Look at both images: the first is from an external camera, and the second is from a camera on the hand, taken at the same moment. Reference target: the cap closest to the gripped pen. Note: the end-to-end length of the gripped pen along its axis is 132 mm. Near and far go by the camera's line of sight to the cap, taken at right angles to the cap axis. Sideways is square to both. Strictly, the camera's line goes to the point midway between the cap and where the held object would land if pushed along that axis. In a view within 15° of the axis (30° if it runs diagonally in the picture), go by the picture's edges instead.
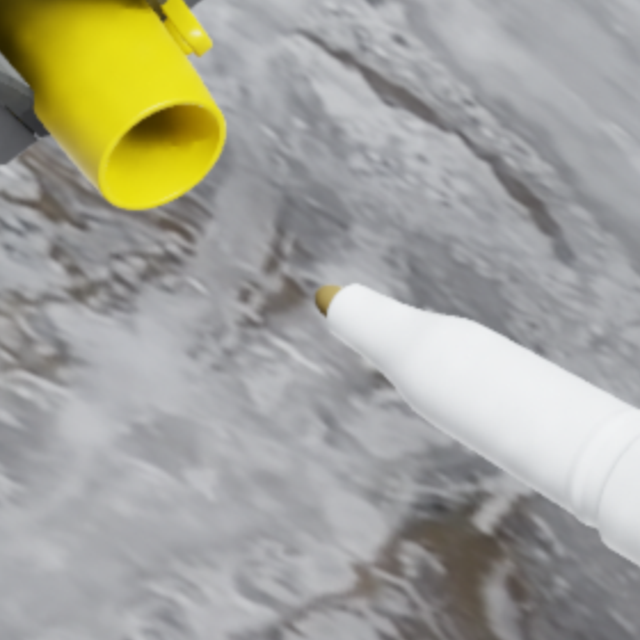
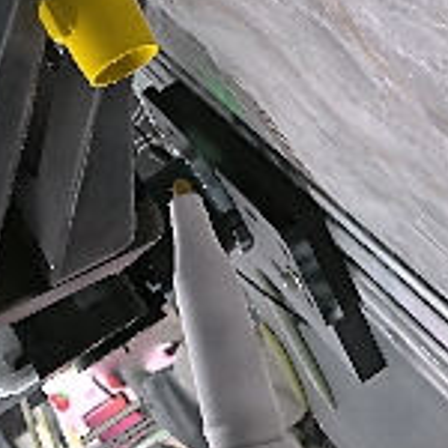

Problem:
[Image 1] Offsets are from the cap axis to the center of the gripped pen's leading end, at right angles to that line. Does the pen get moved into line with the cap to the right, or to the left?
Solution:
left
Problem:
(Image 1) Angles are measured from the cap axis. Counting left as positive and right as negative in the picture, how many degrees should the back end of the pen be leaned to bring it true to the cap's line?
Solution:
18°
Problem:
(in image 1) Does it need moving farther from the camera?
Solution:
No.
